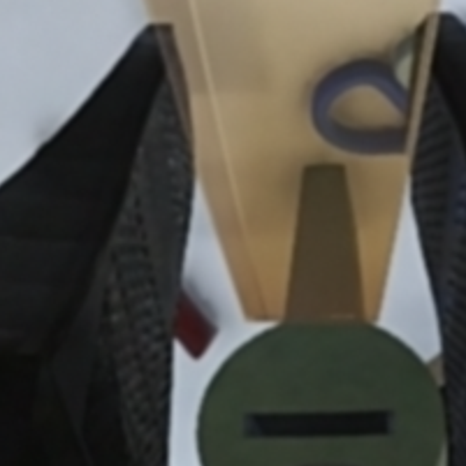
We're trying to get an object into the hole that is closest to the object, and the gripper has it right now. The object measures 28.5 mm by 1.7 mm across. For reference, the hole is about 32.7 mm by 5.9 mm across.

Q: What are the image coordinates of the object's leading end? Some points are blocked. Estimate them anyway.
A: [311, 320]
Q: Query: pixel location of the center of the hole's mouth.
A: [318, 424]
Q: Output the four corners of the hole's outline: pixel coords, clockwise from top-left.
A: [250, 414], [387, 410], [388, 433], [249, 436]
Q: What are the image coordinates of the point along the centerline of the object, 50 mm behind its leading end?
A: [307, 247]
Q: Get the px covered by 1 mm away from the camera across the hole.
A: 3.9
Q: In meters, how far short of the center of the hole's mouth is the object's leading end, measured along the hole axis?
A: 0.0304 m
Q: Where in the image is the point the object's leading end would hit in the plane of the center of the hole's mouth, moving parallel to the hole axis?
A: [328, 370]
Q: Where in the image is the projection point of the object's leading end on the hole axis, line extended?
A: [299, 380]
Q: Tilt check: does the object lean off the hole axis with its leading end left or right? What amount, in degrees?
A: left, 3°
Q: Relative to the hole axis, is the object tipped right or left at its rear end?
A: right
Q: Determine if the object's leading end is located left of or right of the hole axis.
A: right
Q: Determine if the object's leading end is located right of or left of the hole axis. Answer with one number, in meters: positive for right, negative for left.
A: +0.0069
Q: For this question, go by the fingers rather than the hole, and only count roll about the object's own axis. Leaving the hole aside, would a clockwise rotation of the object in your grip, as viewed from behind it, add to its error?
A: Yes
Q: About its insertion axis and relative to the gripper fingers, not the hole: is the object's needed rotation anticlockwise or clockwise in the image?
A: anticlockwise
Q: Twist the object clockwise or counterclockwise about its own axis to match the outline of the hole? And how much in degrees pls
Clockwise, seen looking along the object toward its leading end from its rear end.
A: 0°
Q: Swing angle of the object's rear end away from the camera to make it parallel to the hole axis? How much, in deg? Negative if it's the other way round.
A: +12
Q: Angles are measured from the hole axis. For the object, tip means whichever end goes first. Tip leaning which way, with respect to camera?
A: Away from the camera.
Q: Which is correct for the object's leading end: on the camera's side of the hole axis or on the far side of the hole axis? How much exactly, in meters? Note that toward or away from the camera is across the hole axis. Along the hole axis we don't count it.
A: far side, 0.0127 m
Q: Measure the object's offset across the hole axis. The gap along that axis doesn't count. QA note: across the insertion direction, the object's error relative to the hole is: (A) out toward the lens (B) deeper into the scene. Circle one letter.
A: B
